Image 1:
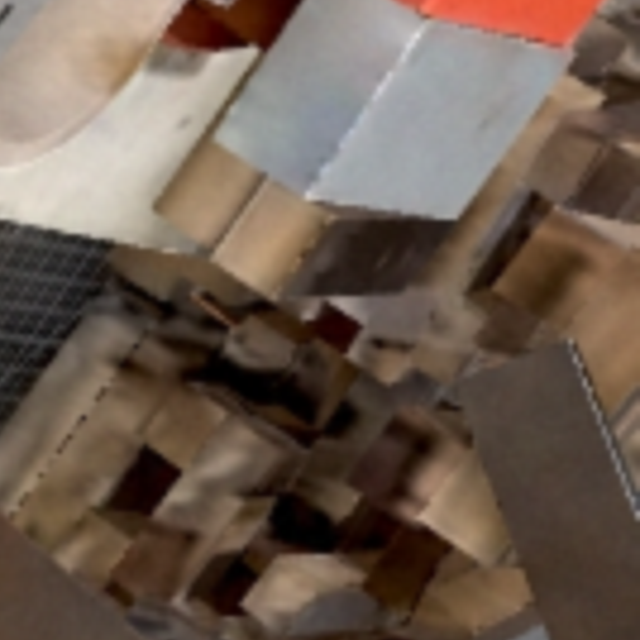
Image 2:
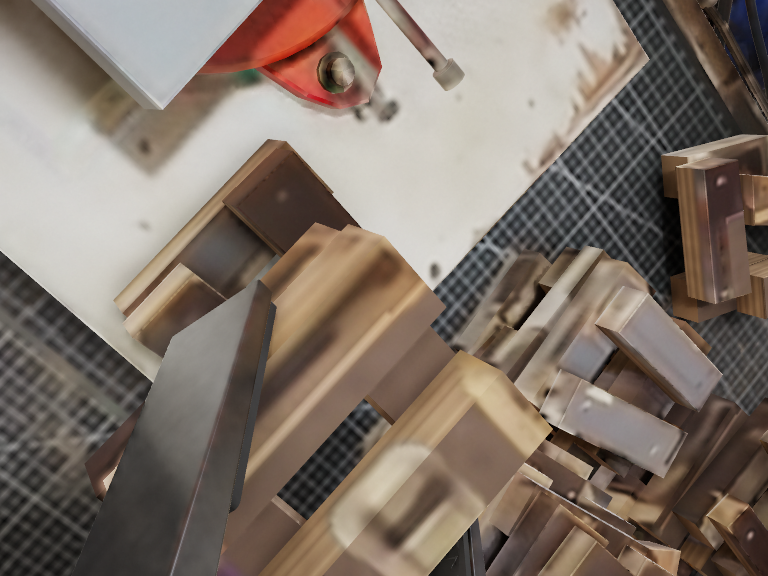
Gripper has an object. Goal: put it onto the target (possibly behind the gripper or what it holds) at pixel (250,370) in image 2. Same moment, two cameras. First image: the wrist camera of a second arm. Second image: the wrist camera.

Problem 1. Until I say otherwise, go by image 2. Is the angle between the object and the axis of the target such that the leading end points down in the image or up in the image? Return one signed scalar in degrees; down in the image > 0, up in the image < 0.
-1

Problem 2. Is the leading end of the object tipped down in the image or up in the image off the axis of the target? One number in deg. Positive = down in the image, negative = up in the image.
-1

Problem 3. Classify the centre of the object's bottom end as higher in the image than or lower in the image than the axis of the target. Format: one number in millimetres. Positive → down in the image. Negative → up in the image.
3

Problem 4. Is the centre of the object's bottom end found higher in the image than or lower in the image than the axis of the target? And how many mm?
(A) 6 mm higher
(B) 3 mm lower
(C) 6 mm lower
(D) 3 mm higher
B

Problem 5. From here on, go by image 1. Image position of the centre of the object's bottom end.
(501, 355)

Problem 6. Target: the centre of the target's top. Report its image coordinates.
(367, 259)

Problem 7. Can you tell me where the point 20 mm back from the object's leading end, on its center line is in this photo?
(584, 408)

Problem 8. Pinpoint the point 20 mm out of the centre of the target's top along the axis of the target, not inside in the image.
(443, 309)

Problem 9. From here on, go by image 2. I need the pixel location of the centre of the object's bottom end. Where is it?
(295, 423)

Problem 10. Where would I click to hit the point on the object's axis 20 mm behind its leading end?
(328, 455)

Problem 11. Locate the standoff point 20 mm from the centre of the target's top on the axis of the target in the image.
(274, 393)

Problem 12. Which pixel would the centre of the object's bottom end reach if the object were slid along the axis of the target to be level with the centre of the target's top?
(251, 380)

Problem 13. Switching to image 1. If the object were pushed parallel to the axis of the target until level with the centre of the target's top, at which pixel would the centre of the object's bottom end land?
(366, 266)
